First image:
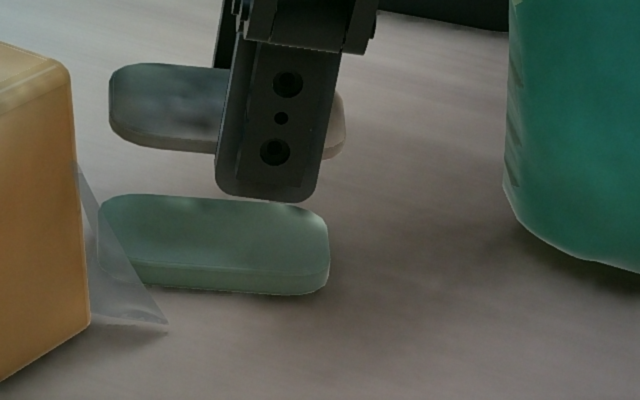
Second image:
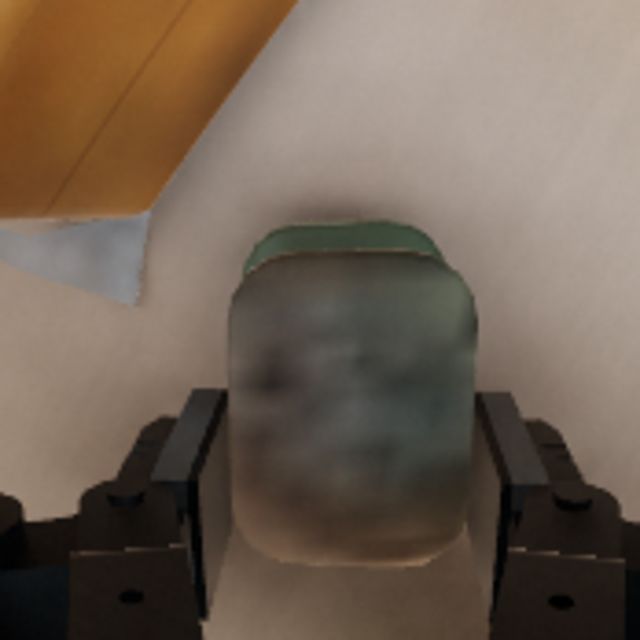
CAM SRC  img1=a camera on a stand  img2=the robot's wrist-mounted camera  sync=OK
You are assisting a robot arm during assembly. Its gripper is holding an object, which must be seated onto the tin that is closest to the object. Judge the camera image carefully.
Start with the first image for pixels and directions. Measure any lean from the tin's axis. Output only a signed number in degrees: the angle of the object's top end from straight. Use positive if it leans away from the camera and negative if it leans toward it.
-4

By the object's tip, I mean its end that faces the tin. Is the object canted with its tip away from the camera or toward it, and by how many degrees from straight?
Tip away from the camera, 4°

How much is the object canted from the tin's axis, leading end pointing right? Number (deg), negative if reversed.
-1

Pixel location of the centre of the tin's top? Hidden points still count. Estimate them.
(214, 231)

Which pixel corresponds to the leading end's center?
(226, 119)

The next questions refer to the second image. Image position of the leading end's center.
(350, 411)

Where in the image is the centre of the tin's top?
(344, 363)

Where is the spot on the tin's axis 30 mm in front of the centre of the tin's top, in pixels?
(352, 416)

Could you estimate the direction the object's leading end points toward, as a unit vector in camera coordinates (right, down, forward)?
[0.02, -0.23, 0.97]

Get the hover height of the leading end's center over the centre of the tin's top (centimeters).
2.76

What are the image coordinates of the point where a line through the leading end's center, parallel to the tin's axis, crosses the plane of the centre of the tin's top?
(342, 364)

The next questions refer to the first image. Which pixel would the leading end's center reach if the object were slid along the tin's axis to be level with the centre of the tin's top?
(214, 231)

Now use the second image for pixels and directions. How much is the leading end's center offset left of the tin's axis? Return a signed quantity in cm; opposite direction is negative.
0.03
